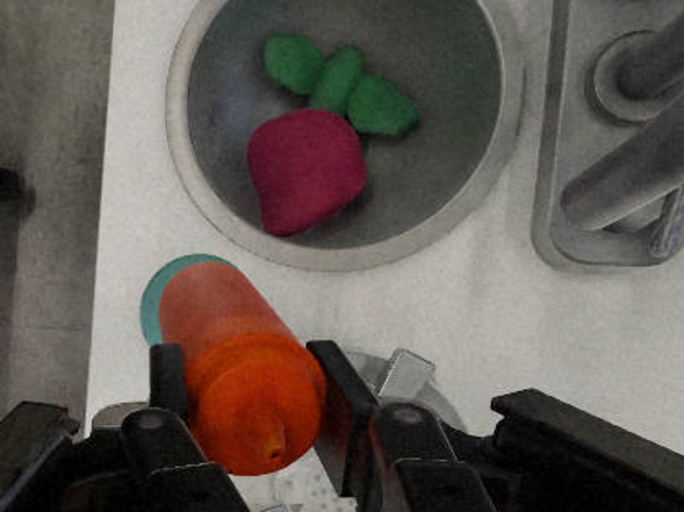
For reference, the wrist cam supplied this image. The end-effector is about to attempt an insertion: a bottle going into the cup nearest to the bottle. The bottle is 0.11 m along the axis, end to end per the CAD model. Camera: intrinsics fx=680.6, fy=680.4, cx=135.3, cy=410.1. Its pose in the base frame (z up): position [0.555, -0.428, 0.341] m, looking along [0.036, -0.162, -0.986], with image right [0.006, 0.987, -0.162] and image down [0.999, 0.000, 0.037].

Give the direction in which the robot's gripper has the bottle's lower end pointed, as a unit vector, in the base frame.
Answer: [-0.36, -0.17, -0.92]
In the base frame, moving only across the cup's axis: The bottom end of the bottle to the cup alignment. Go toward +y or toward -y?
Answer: -y
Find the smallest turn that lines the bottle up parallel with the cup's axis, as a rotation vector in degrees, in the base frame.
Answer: [10, -21, 0]
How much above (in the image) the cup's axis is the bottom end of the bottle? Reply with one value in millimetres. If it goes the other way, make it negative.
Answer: -4
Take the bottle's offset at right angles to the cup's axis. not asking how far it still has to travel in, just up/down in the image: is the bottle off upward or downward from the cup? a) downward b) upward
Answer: a
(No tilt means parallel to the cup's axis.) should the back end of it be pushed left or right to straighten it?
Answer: left
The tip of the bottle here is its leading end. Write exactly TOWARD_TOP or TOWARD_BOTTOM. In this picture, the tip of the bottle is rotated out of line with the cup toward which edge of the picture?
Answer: TOWARD_TOP
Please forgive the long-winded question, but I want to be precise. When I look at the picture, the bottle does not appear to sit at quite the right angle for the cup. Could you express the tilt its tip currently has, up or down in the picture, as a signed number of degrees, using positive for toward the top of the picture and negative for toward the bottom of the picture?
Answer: +21°
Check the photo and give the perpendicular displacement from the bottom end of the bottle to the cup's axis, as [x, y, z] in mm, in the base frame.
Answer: [-3.6, -6.4, 0.0]
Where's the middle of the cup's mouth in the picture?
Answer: (197, 313)
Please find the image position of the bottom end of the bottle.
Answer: (207, 310)
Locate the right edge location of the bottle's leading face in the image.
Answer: (257, 307)
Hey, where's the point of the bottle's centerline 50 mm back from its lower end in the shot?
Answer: (229, 359)
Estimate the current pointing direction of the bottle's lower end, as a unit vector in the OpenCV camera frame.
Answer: [-0.02, -0.40, 0.92]
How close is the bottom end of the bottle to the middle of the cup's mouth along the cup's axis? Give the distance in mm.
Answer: Hard to tell from nearly end-on: about 38 to 66 mm. A look from the side would help.
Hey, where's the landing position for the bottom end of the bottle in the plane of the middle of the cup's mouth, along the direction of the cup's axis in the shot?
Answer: (213, 321)
